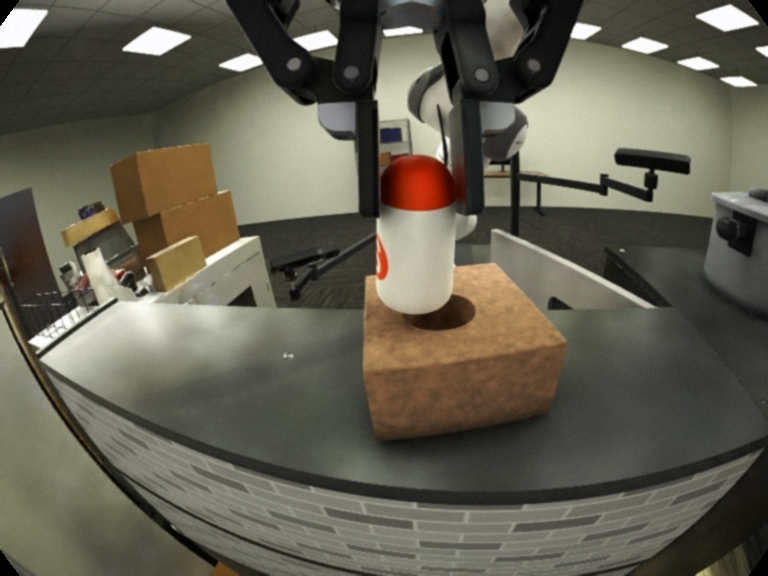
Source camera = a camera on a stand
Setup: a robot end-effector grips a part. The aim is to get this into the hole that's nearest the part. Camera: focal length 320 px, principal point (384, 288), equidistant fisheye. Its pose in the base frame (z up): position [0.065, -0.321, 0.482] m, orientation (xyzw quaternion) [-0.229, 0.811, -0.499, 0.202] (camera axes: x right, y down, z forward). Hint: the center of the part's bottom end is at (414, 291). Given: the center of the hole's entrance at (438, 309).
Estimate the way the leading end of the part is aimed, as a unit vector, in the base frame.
[0.20, -0.17, -0.96]

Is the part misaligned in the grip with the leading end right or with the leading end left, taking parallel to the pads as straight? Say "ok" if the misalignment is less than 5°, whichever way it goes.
ok

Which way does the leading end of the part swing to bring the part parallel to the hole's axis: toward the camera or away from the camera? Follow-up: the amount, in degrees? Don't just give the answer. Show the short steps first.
If it were straight, the part would be seen about 64° from end-on
It's seen about 50° from end-on
Its top leans 64 - 50 = 14° toward the camera, so its leading end points away from the camera
Answer: 14° toward

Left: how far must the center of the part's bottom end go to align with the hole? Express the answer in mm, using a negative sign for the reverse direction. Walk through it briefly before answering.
Leading end at (414, 291), hole at (438, 309)
Gap along the axis ≈ 9.4 mm
Pushed straight in, it lands at (415, 309)
Its miss has a component of 22.8 px left
Scale that way ≈ 2.18 px/mm
Offset = 22.8 / 2.18 = 10.5 mm
Answer: -10.5

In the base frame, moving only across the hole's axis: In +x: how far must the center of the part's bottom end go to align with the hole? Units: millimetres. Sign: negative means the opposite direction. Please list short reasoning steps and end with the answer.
Move right ≈ 10.5 mm, along [-0.87, -0.49, 0.00]
Move away from the camera ≈ -1.5 mm, along [0.49, -0.87, 0.00]
x: 10.5 × -0.87 + -1.5 × 0.49 = -9.9 mm
Answer: -9.9

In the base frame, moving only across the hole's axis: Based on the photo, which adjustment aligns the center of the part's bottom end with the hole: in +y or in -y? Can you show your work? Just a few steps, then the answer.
Move right ≈ 10.5 mm, along [-0.87, -0.49, 0.00]
Move away from the camera ≈ -1.5 mm, along [0.49, -0.87, 0.00]
y: 10.5 × -0.49 + -1.5 × -0.87 = -3.8 mm
Answer: -y

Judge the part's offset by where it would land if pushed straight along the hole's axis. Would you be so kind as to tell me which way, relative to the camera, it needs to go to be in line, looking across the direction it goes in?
Toward the camera

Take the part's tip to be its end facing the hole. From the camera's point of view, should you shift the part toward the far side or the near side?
The near side

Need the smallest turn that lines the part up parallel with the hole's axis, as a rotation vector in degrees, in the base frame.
[10, 12, 0]

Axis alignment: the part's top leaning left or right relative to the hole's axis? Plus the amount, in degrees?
5° right

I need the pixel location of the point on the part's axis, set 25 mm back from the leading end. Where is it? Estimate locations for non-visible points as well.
(415, 243)

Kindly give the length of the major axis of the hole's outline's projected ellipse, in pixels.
75

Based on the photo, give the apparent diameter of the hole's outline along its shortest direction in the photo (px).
37

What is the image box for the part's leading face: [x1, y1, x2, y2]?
[378, 269, 450, 316]

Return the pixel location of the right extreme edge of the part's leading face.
(450, 291)

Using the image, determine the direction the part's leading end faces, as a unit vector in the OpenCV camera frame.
[0.03, 0.77, 0.64]

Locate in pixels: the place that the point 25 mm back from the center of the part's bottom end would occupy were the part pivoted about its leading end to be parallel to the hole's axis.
(410, 237)

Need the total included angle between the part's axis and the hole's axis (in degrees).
15
